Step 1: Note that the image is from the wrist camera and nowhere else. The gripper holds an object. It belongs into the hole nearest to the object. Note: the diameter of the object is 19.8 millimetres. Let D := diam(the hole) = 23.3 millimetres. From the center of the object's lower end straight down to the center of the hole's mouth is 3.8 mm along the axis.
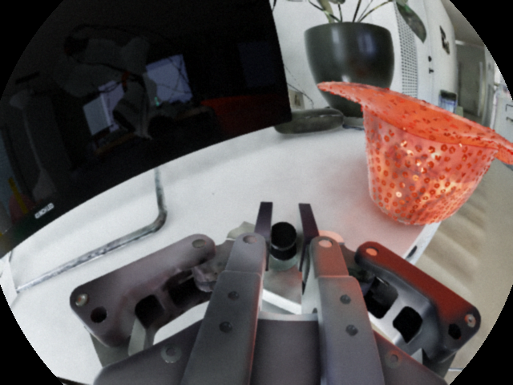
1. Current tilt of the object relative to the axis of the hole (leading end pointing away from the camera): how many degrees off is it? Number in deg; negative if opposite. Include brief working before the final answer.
If it were straight, the object would be seen about 38° from end-on
It's seen about 19° from end-on
Its back end leans 38 - 19 = 19° towards the camera, so its leading end points away from the camera
Answer: 19

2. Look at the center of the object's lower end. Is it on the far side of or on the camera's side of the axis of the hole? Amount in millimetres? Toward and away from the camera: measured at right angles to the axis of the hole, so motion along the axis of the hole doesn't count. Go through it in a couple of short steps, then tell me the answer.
Leading end at (283, 247), hole at (280, 255)
Gap along the axis ≈ 3.8 mm
Pushed straight in, it lands at (283, 250)
Its miss has a component of 4.7 px away from the camera
Scale that way ≈ 1.19 px/mm
Offset = 4.7 / 1.19 = 3.9 mm
Answer: far side, 3.9 mm
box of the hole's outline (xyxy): [263, 242, 298, 270]
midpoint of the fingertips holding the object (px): (284, 218)
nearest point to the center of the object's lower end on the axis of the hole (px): (280, 252)
